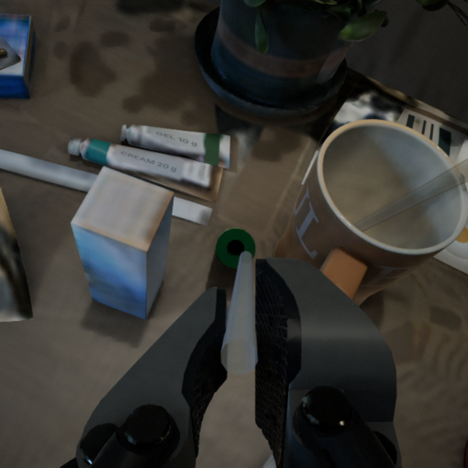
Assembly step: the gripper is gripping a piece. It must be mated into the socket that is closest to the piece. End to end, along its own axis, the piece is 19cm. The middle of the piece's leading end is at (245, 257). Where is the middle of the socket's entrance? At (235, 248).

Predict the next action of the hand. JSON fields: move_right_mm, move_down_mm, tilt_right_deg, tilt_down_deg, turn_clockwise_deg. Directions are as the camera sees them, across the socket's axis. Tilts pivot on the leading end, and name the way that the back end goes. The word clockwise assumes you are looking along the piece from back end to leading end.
{"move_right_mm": -6.0, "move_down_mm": -4.2, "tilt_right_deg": 3, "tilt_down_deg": -1, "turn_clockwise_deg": 0}
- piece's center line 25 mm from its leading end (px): (245, 262)
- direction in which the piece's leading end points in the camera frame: [0.03, -0.06, 1.00]
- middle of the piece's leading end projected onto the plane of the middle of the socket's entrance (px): (244, 254)
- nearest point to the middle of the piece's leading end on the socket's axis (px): (236, 250)
